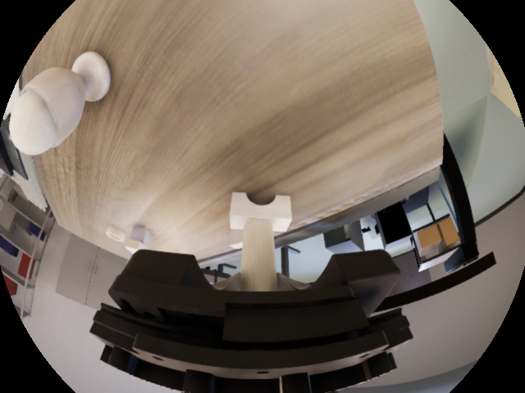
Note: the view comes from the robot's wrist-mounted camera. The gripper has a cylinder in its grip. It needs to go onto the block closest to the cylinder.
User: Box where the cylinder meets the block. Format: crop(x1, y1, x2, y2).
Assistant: crop(210, 190, 330, 310)
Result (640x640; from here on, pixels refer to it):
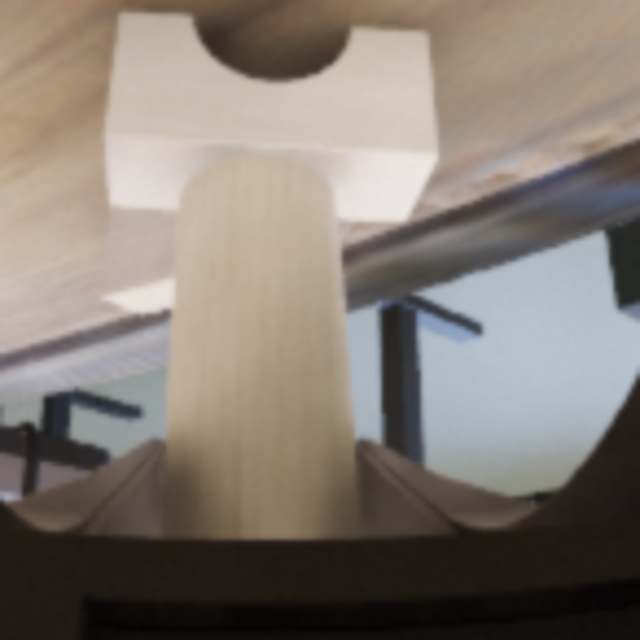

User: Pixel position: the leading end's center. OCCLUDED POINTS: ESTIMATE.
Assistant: (257, 208)

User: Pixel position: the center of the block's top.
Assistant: (266, 184)

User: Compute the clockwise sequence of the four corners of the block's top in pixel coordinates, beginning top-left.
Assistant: (101, 136), (441, 156), (407, 224), (108, 207)

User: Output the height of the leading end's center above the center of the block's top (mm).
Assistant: 5.2

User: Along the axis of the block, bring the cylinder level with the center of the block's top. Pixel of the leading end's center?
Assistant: (258, 184)

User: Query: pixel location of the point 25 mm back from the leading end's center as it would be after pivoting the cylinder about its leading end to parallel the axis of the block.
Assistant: (254, 331)

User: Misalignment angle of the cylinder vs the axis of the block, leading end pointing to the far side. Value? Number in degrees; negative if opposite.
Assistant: 15
